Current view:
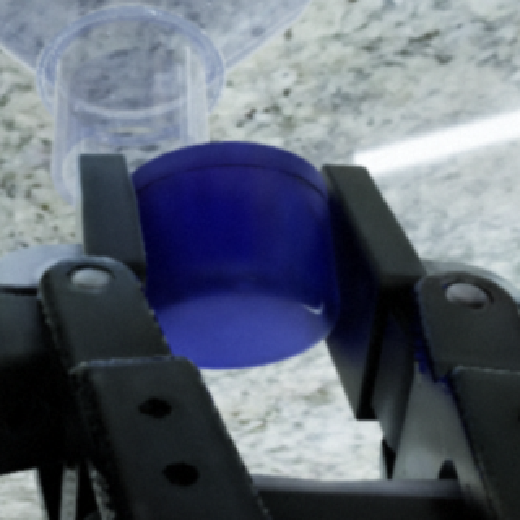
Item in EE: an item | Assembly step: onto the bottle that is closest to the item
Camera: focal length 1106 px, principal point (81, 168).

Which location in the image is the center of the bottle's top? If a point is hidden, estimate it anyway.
(131, 173)
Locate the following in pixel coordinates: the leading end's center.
(220, 199)
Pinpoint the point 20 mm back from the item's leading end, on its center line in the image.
(229, 320)
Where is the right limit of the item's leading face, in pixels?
(325, 194)
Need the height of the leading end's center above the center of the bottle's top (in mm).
7.7 mm
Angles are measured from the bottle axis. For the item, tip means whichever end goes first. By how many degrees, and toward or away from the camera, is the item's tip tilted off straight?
8 degrees, toward the camera.
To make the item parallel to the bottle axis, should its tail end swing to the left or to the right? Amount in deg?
Left, 1 degree
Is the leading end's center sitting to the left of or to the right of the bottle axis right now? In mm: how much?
Right, 13.5 mm
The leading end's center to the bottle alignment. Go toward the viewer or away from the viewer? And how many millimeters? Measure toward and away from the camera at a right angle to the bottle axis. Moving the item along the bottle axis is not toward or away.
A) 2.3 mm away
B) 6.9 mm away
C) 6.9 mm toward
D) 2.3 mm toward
A
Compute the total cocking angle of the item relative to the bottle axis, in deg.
8 degrees
